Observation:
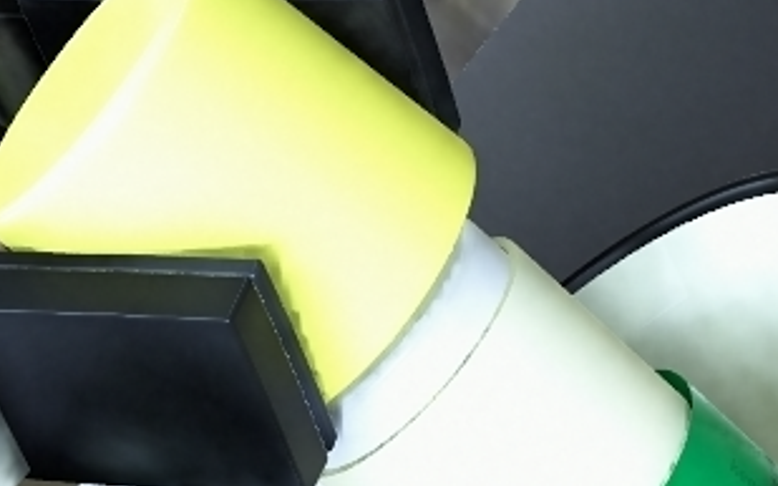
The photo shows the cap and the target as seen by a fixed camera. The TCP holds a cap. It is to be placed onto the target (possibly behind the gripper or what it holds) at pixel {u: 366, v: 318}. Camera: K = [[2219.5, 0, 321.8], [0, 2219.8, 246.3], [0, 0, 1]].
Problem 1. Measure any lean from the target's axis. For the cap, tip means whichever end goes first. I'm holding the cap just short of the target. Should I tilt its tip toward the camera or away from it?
Toward the camera.

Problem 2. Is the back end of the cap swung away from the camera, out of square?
No

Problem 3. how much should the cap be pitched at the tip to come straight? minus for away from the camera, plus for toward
+4.7°

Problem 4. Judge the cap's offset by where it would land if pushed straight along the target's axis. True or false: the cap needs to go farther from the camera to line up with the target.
True

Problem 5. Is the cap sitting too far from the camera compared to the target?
No

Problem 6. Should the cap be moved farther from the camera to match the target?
Yes

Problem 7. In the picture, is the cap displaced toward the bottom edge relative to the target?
No

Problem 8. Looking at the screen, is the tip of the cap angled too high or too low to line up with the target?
Too high

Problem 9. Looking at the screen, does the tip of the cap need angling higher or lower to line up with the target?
Lower

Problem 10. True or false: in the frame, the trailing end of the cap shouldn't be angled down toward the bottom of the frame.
True
